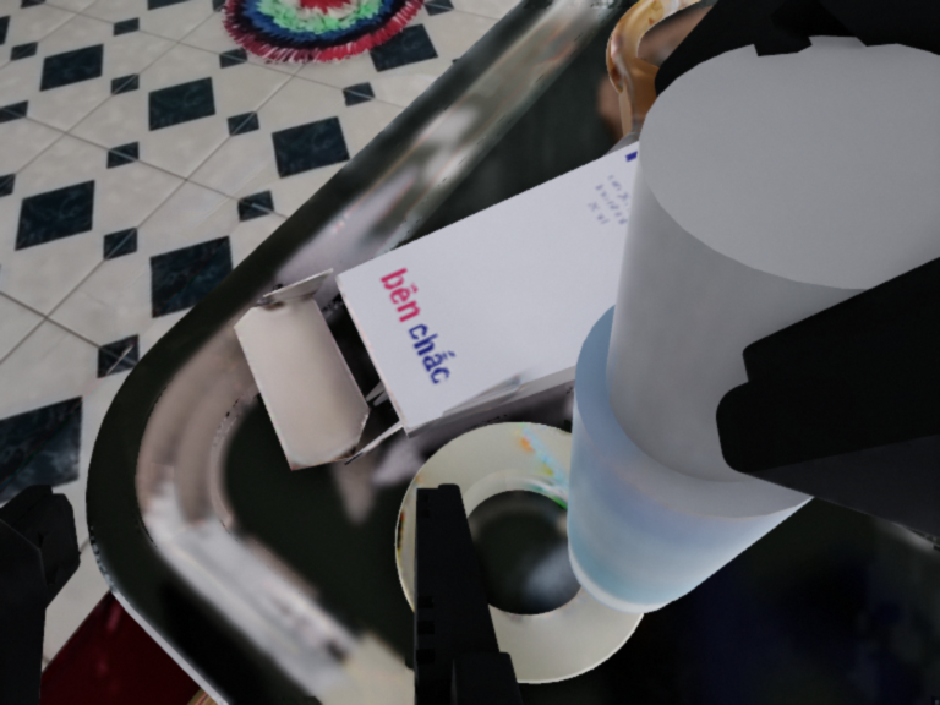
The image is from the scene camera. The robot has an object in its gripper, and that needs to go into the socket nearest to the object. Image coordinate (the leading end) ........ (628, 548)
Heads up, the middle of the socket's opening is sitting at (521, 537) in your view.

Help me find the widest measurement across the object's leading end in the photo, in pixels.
129
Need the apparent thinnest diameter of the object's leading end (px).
117
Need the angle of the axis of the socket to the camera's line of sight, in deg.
11
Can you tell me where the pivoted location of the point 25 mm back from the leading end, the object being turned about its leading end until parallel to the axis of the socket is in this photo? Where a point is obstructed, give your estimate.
(660, 516)
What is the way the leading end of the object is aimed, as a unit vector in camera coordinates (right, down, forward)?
[0.14, 0.51, 0.85]
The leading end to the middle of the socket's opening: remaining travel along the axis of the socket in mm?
Hard to tell when looking along the axis: roughly 0 to 11 mm. A look from the side would help.
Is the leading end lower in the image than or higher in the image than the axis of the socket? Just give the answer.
lower
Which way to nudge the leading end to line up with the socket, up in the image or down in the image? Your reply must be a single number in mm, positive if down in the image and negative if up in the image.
-3
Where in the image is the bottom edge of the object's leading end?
(637, 615)
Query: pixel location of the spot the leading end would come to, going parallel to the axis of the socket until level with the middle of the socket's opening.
(624, 552)
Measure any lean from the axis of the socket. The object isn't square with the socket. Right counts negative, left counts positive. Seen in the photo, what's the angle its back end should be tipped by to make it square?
-4°
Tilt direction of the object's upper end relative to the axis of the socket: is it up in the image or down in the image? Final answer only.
up
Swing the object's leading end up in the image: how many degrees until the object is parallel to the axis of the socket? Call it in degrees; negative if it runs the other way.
2
